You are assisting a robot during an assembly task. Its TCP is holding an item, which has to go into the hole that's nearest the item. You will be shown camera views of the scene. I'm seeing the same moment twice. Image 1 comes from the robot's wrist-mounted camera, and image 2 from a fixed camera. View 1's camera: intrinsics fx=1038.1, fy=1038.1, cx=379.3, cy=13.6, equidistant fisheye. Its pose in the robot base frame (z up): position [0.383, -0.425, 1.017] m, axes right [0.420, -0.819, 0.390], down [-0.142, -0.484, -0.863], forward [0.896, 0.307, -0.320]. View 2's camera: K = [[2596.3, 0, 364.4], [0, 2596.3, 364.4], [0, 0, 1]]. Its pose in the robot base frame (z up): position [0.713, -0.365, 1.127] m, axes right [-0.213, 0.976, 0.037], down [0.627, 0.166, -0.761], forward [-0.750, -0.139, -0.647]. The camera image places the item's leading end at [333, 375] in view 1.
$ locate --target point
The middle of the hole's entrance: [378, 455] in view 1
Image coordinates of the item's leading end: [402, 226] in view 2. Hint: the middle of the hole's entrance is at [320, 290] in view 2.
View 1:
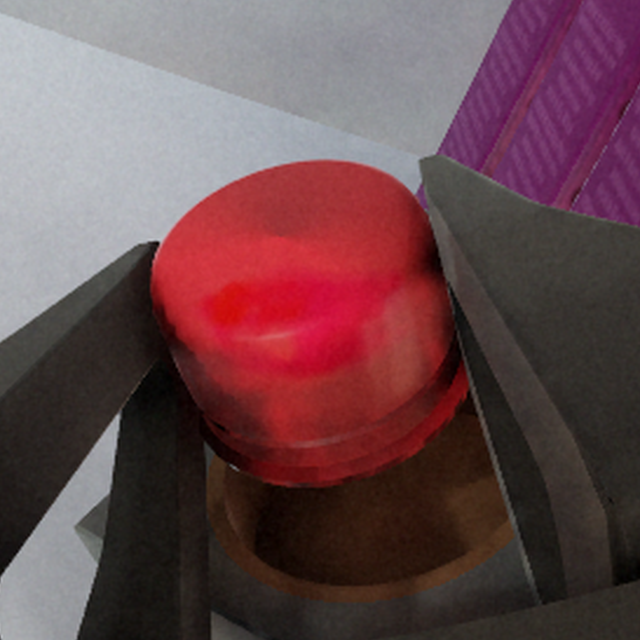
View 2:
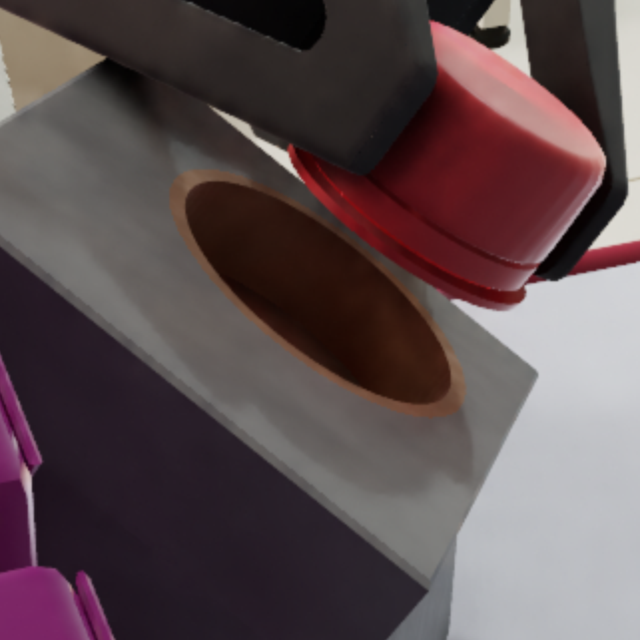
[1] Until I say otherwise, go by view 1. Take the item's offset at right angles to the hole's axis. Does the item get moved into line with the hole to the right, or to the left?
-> right
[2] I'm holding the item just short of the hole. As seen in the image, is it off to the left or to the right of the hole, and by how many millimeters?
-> To the left, 1.8 mm
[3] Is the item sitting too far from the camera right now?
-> Yes
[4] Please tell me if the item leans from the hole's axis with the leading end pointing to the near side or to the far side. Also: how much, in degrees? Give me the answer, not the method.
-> 4.1° to the far side
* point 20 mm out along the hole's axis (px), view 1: [335, 333]
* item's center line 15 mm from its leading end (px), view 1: [297, 280]
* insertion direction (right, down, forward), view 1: [0.23, 0.90, 0.38]
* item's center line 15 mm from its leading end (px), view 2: [476, 123]
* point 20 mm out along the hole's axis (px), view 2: [421, 163]
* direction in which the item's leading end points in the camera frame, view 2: [-0.56, 0.77, 0.31]
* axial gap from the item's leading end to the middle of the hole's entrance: 12.6 mm
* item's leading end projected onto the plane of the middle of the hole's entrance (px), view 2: [339, 305]
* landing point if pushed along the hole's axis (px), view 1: [360, 448]
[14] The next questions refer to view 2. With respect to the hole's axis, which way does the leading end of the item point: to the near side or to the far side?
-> near side
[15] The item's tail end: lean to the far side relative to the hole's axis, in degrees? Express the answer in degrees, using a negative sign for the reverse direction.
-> 3.1
